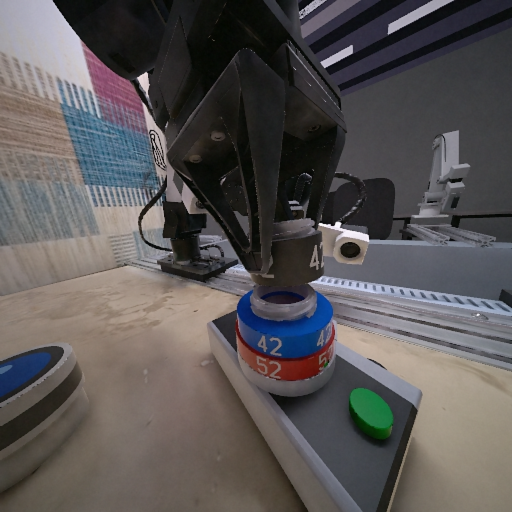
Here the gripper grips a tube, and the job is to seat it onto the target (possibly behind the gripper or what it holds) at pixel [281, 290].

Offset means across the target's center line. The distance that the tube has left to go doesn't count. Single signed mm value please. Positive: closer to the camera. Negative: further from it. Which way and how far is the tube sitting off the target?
-12.4
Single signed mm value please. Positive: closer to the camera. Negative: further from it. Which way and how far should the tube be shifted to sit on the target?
12.4
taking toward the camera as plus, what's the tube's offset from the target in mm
-12.4 mm
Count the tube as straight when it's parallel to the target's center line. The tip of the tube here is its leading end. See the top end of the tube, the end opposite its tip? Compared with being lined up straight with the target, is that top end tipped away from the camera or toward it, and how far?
Away from the camera, 2 degrees.
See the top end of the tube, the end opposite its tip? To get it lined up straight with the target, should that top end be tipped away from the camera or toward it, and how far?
Toward the camera, 2 degrees.
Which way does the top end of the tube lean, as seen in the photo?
Left
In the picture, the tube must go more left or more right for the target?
More left
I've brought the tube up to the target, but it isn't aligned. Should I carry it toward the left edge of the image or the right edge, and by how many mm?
The left edge, 3.0 mm
